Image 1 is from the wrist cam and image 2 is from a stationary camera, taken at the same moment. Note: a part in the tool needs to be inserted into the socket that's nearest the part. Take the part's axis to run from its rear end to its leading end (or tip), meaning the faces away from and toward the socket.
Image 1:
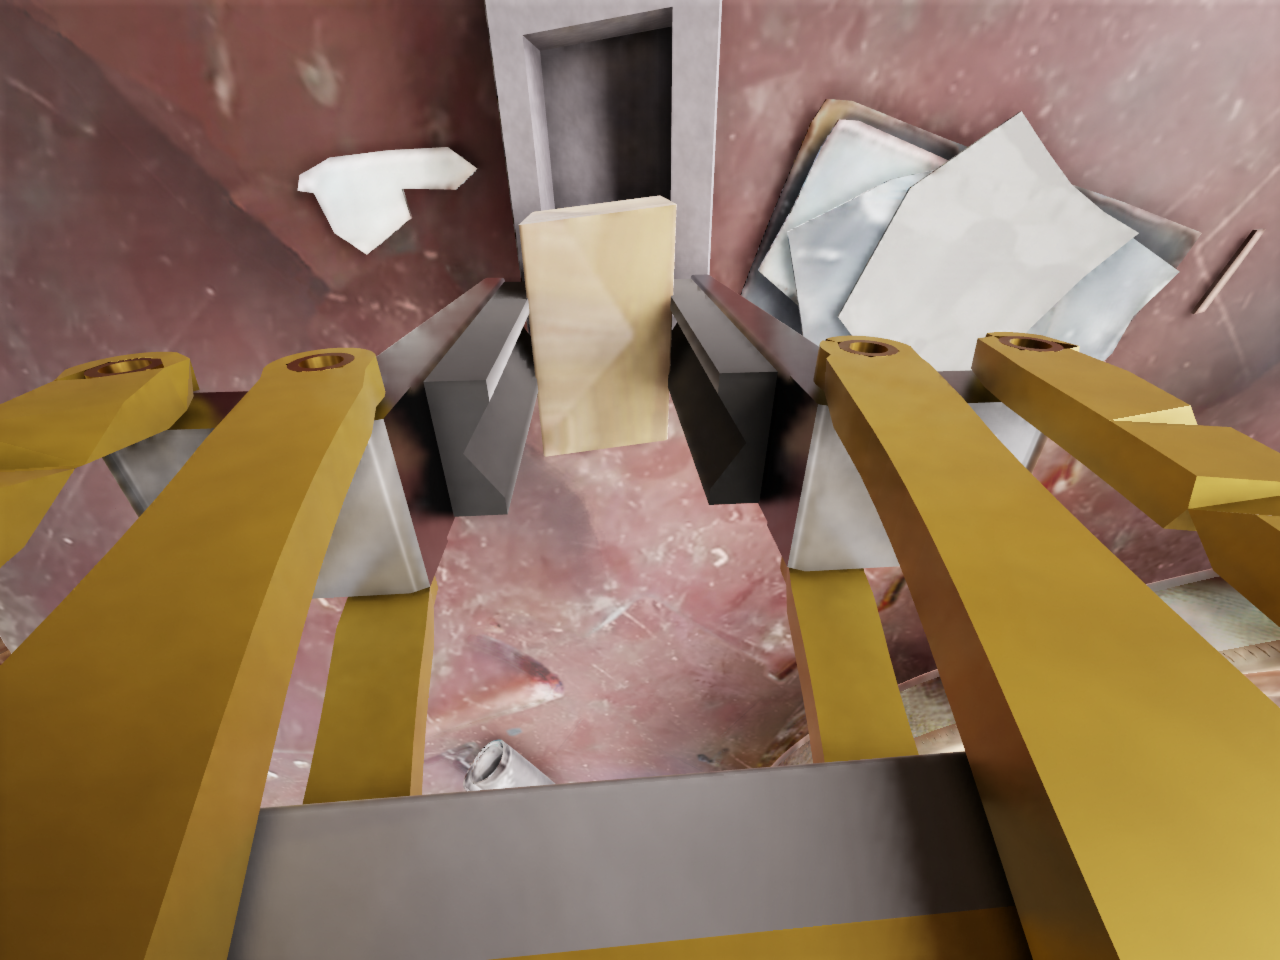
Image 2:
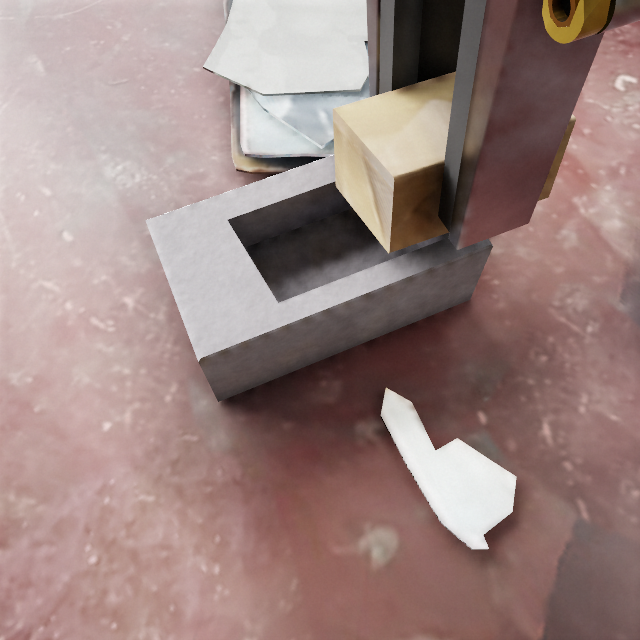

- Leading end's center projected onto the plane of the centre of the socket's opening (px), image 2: (438, 198)
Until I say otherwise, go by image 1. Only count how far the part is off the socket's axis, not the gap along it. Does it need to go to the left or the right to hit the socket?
right
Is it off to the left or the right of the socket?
left
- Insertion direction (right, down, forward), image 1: [0.05, -0.52, 0.85]
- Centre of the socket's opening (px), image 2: (335, 229)
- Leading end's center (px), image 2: (439, 192)
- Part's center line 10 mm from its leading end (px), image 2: (443, 166)
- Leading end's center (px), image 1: (600, 312)
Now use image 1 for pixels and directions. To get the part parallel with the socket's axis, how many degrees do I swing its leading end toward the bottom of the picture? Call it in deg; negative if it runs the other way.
1
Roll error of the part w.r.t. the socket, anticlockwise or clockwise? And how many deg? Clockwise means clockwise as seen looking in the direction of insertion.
Clockwise, 1°
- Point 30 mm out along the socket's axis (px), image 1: (585, 166)
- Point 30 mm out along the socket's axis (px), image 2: (336, 159)
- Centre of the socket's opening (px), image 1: (603, 166)
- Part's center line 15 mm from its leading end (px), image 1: (601, 328)
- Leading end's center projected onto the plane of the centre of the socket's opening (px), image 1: (601, 309)
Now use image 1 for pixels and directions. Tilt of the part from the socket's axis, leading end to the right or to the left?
Left
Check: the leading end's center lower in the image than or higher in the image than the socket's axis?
Lower
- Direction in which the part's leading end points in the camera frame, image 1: [-0.08, -0.53, 0.85]
